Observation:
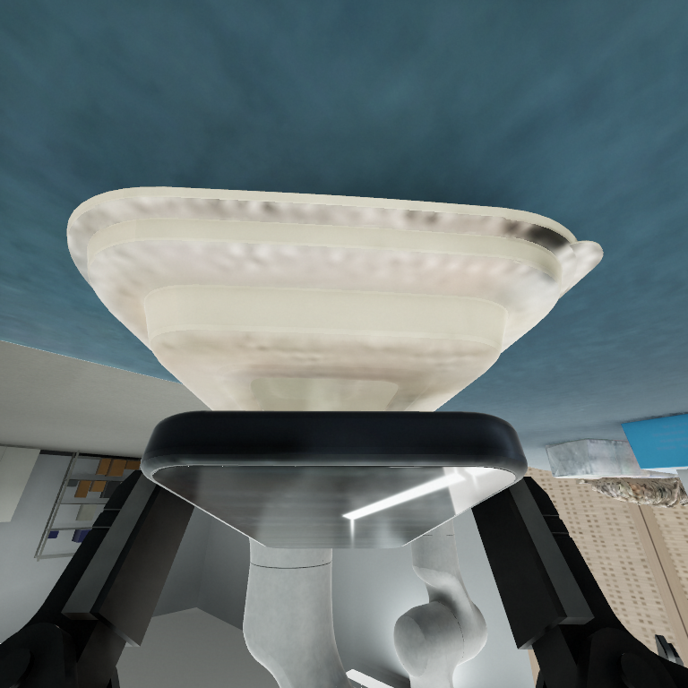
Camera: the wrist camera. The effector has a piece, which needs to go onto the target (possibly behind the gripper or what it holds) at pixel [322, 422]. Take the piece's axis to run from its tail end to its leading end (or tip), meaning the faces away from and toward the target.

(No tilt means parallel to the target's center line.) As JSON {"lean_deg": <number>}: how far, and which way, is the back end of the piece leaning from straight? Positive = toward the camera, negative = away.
{"lean_deg": 11.3}

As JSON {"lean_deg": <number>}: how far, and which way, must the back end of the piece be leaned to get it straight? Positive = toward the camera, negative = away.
{"lean_deg": -11.3}

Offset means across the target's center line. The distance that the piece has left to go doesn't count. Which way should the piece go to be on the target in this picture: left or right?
left

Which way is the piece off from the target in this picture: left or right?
right

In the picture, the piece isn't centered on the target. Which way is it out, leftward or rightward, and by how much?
Rightward, 6 mm

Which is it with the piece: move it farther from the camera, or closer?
Move it closer to the camera, 4 mm.

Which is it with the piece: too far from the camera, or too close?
Too far from the camera, 4 mm.
